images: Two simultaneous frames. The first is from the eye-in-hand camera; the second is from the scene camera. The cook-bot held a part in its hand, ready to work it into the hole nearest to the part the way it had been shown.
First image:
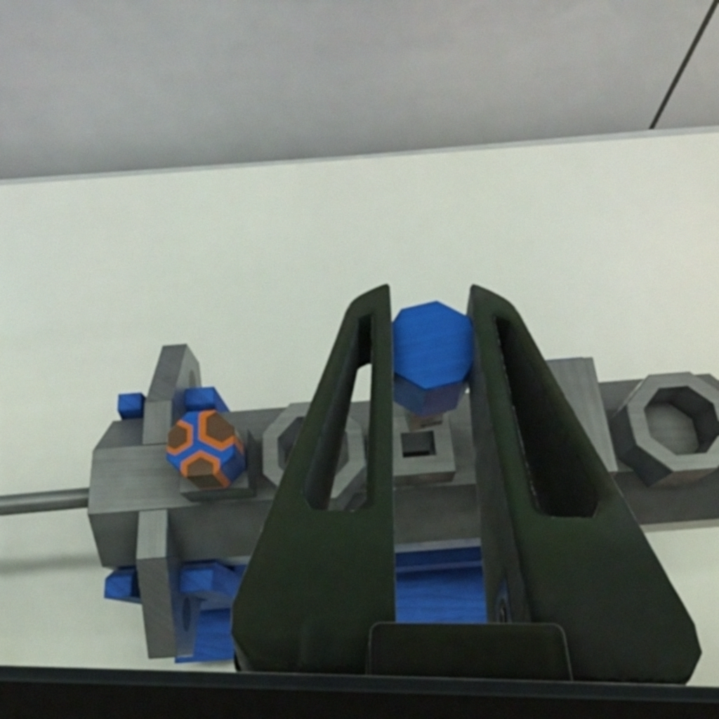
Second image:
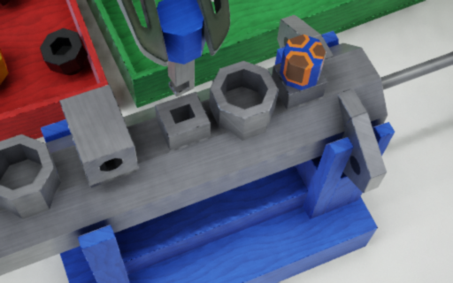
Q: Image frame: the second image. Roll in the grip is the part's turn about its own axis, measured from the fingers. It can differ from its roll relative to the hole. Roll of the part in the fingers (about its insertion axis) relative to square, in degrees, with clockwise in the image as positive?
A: -15°

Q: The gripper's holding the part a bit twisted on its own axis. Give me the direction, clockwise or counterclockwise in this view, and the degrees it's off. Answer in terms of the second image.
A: Counterclockwise, 15°

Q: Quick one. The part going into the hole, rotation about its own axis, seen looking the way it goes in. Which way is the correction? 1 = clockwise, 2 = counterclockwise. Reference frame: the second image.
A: 1

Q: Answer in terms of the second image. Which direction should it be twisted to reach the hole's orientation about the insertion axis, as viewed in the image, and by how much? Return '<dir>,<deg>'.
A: clockwise,9

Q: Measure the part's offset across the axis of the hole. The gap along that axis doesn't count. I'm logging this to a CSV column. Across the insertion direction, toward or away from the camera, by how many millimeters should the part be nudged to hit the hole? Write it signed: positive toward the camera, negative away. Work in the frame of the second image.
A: -0.7

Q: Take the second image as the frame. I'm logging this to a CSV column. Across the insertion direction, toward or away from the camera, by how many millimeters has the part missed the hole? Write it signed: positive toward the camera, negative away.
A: 0.7

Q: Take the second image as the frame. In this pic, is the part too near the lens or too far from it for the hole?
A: Too near
